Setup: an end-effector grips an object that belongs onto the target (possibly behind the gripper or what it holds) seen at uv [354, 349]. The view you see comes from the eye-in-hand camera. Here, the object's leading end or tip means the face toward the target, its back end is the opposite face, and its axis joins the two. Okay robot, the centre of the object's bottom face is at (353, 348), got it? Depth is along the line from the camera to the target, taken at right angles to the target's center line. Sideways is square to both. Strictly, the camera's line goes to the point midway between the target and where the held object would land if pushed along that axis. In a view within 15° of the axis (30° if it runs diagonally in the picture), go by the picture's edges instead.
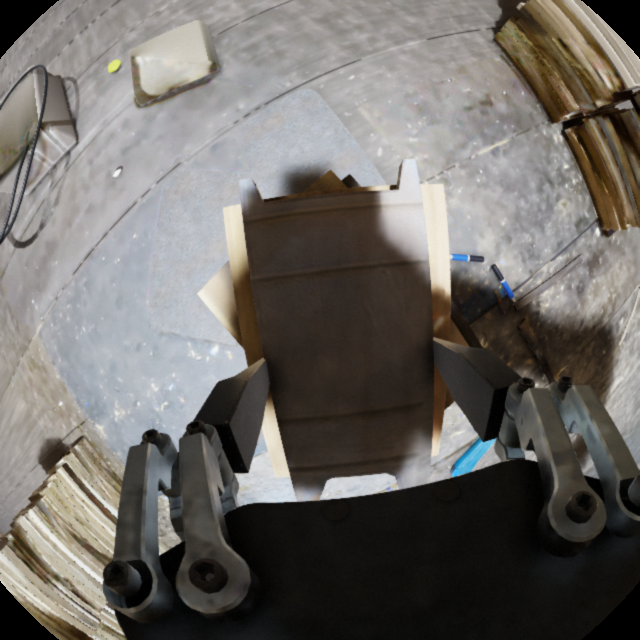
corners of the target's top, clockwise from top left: (221, 206), (442, 182), (449, 454), (274, 478)
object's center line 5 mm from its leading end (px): (354, 349)
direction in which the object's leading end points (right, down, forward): [0.03, -0.07, 1.00]
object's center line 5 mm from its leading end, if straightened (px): (354, 351)
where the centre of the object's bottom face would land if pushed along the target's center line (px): (349, 336)
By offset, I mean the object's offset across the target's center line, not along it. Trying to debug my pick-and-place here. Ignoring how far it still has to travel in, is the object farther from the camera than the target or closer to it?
Closer
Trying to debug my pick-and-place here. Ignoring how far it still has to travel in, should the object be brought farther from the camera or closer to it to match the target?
Farther
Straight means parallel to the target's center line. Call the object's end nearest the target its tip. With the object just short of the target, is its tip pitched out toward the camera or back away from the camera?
Back away from the camera
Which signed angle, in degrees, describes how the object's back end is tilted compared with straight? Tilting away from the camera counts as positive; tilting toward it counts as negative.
-7°
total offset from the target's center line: 0.008 m
